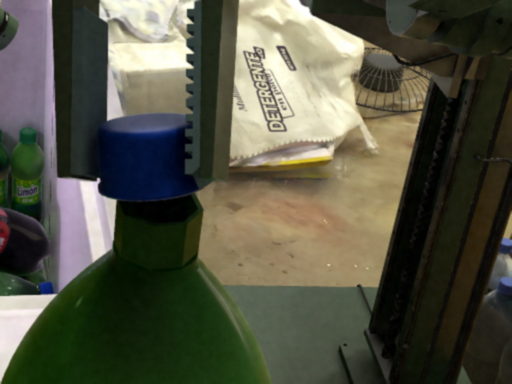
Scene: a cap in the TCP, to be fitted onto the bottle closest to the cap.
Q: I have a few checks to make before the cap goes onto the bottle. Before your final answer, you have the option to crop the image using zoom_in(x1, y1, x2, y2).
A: zoom_in(60, 90, 250, 280)
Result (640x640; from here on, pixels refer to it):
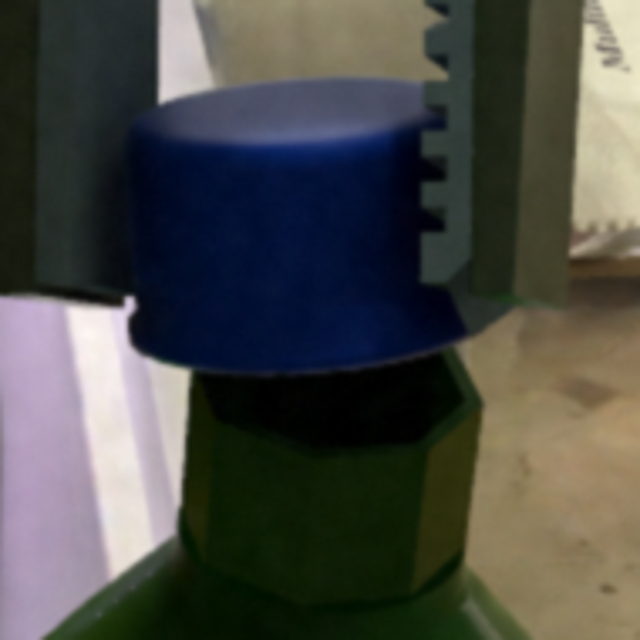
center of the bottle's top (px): (337, 380)
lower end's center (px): (314, 320)
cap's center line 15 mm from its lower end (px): (300, 149)
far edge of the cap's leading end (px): (328, 272)
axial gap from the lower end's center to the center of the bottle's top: 5 mm
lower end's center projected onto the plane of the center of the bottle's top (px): (309, 374)
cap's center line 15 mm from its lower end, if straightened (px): (330, 165)
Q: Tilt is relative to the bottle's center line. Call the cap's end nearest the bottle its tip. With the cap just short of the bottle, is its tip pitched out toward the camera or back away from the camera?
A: Out toward the camera
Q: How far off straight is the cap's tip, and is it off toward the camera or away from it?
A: 15°, toward the camera
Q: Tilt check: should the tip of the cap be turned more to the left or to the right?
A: left
